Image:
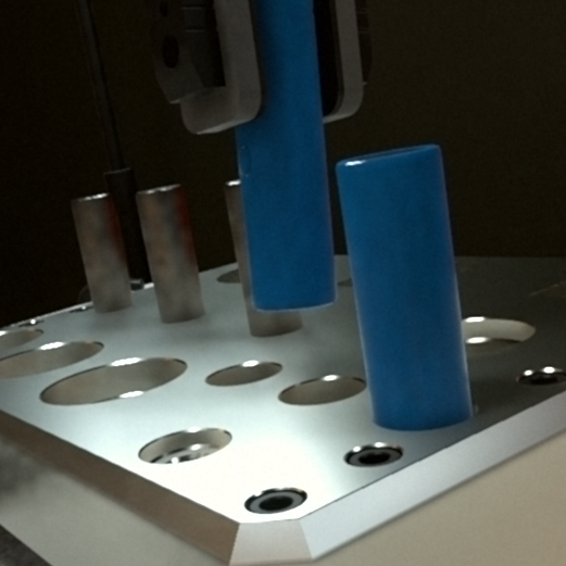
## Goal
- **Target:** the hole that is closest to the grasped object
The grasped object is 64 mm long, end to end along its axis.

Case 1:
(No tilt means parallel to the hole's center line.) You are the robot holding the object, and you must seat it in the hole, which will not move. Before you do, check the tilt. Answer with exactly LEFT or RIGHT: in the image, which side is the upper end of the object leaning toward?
RIGHT

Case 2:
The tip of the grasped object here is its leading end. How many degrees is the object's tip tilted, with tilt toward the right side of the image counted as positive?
-4°

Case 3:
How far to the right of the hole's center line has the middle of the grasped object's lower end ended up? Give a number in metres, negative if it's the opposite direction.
-0.0026

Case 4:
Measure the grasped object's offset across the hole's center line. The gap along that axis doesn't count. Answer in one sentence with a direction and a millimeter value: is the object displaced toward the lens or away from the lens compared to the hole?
It is displaced 2.9 mm away from the lens.

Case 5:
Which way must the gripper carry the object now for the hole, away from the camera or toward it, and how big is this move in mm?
Toward the camera, 2.9 mm.

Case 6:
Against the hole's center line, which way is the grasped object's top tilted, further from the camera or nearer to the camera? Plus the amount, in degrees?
further, 5°

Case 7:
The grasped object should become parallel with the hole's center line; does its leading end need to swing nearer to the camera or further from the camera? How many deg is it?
further, 5°

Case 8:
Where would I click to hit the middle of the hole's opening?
(322, 390)

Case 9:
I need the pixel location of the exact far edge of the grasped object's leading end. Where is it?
(294, 300)

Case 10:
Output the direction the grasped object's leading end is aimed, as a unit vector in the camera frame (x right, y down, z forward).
[0.11, 0.98, 0.16]

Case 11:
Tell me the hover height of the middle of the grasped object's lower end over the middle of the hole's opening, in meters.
0.0189 m

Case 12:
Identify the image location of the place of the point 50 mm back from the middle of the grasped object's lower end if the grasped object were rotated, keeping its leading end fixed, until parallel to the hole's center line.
(254, 64)

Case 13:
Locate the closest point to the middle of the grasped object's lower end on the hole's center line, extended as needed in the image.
(308, 306)

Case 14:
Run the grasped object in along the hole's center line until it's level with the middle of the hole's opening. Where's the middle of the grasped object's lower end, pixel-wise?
(309, 388)
